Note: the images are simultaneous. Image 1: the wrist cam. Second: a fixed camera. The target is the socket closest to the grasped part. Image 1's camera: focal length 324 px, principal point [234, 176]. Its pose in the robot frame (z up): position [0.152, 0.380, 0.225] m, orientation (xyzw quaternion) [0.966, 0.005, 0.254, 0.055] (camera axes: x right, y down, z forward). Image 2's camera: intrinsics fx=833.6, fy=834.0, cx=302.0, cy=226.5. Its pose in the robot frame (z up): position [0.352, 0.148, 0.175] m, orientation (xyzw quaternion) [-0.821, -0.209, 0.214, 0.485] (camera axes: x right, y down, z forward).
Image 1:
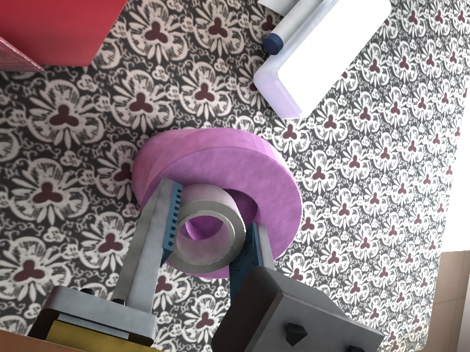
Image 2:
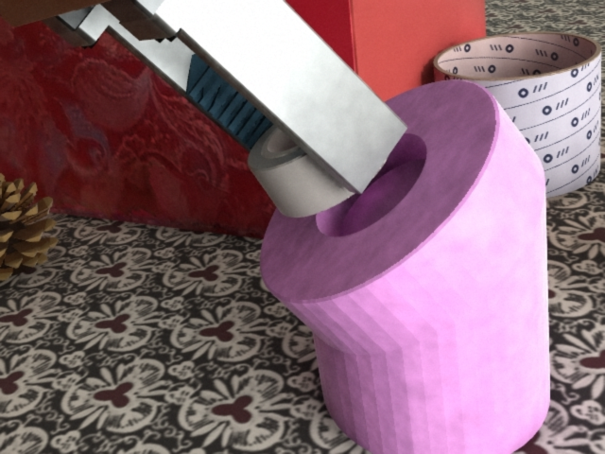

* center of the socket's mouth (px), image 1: [223, 220]
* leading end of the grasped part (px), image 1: [200, 219]
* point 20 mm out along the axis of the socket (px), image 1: [226, 246]
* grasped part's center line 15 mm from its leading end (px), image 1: [202, 234]
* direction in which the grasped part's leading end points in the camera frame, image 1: [-0.18, -0.36, 0.92]
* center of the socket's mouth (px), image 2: [369, 183]
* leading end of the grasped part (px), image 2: [334, 175]
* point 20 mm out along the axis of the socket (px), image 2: [327, 137]
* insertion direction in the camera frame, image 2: [0.63, 0.63, 0.45]
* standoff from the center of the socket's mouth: 4.2 mm
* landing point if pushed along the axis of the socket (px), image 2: [342, 184]
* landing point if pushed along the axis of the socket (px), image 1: [200, 214]
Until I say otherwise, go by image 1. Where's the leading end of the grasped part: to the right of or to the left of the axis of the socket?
left
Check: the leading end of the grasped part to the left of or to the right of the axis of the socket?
left
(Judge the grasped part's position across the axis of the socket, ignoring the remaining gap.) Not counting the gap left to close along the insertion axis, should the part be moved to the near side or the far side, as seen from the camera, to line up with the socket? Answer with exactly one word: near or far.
far
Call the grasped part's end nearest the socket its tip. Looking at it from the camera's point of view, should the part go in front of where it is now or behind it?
behind
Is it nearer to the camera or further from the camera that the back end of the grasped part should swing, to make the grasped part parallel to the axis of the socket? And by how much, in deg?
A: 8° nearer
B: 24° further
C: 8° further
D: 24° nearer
C
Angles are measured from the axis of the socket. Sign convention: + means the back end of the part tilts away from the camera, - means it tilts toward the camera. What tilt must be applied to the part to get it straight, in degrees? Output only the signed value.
+8
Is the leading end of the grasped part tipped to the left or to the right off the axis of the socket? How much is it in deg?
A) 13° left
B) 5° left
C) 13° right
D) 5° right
B
